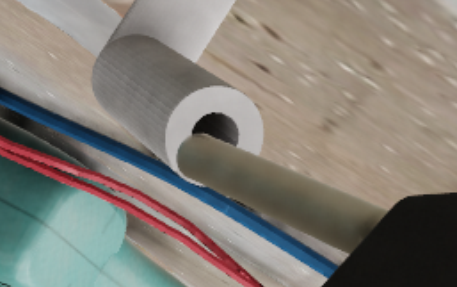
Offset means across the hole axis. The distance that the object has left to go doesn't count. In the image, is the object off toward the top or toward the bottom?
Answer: Top
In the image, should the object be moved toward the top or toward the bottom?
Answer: Bottom
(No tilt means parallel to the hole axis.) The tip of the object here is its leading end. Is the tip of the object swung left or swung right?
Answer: It's swung left.
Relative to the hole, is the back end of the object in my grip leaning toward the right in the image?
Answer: Yes
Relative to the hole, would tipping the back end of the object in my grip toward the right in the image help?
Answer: No
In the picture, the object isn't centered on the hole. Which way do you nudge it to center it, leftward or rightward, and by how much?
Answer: Rightward, 8.5 mm
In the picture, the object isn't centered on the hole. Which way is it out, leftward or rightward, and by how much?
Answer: Leftward, 8.5 mm
